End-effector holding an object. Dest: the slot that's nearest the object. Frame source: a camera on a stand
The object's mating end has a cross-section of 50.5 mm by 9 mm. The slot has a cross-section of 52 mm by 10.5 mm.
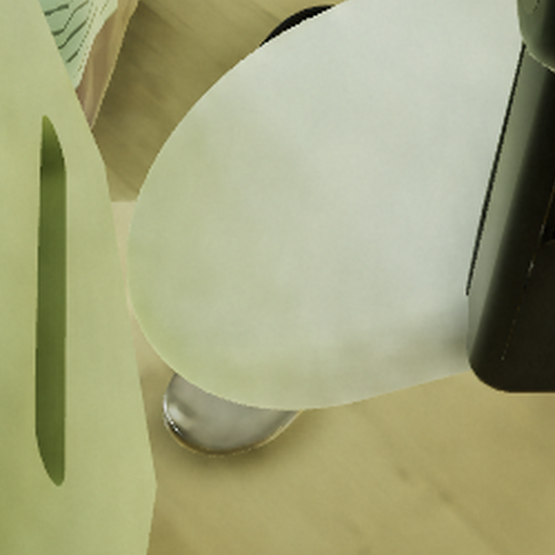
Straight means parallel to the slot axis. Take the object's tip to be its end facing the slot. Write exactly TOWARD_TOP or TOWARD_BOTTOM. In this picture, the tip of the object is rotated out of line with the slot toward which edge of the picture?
TOWARD_BOTTOM
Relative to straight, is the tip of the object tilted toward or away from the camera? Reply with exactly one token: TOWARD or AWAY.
AWAY
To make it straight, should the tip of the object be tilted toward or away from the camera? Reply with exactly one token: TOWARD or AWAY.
TOWARD
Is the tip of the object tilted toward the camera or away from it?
away
